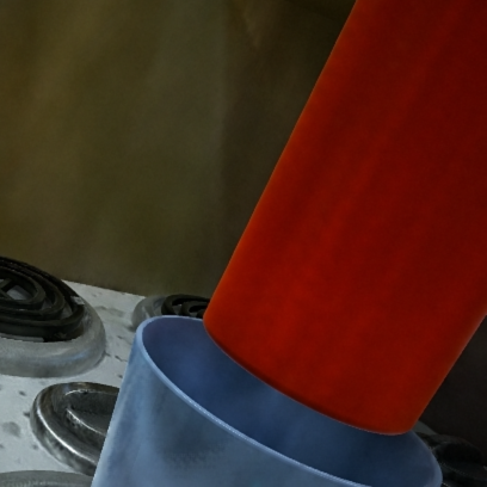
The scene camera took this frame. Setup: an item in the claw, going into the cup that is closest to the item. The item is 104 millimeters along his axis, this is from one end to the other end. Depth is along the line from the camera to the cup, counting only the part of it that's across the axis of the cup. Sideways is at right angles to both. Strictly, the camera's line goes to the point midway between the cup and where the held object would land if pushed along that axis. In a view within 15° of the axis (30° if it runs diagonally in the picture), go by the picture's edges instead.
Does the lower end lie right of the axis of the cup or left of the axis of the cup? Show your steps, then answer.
Lower end at [295, 369], cup at [273, 385]
Gap along the axis ≈ 4.1 mm
Pushed straight in, it lands at [285, 390]
Its miss has a component of 13.1 px right
Scale that way ≈ 6.82 px/mm
Offset = 13.1 / 6.82 = 1.9 mm
Answer: right
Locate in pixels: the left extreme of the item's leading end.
[202, 319]
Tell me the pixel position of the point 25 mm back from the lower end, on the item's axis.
[370, 234]
